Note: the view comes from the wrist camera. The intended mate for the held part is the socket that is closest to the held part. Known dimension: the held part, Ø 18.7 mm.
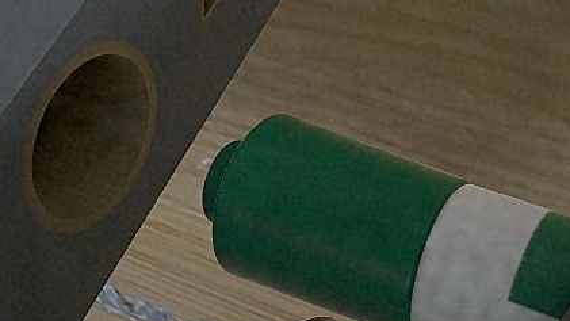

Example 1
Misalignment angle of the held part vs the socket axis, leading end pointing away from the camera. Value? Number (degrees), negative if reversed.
0
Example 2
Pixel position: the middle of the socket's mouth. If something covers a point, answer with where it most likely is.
[94, 137]
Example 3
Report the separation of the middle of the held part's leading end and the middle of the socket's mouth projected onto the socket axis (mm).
17.7 mm
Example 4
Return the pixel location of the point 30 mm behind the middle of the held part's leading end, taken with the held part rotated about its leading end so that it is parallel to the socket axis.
[471, 270]
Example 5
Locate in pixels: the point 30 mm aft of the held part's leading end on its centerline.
[470, 270]
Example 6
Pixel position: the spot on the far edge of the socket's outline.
[139, 153]
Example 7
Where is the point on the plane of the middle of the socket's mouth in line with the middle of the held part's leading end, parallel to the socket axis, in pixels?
[108, 137]
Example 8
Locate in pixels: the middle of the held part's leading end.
[226, 180]
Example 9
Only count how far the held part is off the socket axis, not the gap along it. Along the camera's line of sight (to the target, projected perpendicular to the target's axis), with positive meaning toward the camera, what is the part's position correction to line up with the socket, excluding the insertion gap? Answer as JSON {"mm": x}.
{"mm": 2.6}
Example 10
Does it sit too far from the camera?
Yes.
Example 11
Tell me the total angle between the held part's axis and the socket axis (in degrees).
0°
